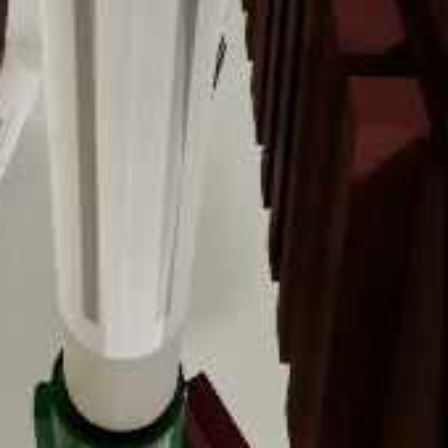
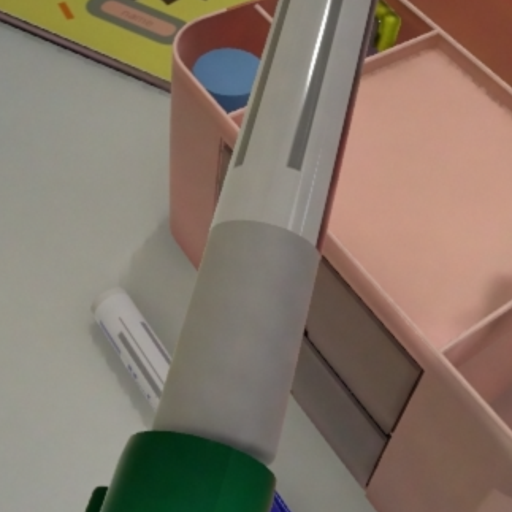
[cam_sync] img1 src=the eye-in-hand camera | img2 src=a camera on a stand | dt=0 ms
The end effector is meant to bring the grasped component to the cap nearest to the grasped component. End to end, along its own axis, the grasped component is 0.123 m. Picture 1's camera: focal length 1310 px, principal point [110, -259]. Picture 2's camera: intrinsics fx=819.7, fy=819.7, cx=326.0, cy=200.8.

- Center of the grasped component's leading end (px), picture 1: [121, 371]
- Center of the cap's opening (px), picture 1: [117, 382]
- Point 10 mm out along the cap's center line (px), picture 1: [117, 340]
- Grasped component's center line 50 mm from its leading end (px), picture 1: [126, 177]
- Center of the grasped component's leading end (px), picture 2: [211, 452]
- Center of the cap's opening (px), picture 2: [201, 463]
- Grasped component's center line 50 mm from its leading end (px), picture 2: [309, 76]
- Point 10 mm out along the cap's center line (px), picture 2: [229, 375]
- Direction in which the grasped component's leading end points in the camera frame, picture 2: [-0.19, 0.85, -0.48]
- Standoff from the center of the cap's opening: 2 mm
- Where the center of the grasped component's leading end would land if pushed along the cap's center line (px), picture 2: [207, 466]
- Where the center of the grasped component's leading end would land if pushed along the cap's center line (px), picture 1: [121, 378]

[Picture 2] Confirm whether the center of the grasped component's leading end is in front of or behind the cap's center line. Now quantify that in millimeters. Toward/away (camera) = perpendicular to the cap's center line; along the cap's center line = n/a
0 mm

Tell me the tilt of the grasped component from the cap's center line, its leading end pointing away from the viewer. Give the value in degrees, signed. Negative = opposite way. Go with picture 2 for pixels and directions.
+7

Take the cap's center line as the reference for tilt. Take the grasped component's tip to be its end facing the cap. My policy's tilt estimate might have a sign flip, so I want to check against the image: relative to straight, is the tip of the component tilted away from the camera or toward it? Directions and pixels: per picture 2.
The tip is tilted away from the camera.

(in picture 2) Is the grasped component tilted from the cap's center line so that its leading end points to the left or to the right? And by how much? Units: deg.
Right, 3°
